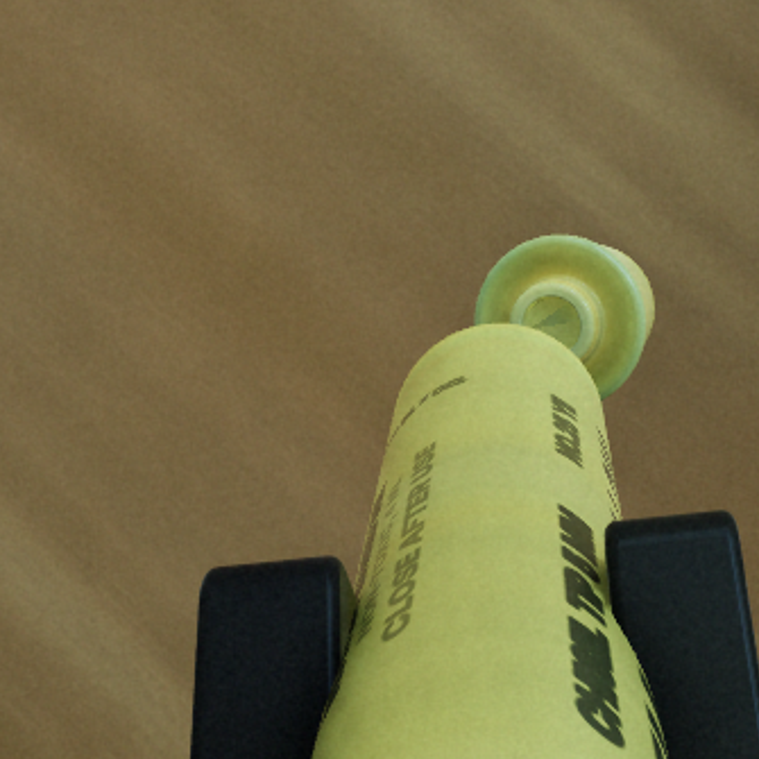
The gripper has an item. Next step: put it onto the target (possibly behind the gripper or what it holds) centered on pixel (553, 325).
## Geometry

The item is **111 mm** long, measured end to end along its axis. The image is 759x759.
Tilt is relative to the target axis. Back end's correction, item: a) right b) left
b
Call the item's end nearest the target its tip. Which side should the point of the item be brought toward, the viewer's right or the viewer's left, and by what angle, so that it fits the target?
The viewer's right, 11°
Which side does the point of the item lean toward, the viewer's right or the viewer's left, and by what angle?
The viewer's left, 11°
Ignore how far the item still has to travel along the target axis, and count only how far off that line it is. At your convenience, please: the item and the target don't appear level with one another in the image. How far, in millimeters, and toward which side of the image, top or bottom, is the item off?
Toward the bottom, 6 mm
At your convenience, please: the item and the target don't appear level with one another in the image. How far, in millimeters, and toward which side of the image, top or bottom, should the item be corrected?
Toward the top, 6 mm
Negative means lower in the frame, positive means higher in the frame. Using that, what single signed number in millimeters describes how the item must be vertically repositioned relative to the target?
+6 mm
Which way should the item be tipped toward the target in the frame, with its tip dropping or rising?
dropping
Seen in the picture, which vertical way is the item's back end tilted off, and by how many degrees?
Down, 7°
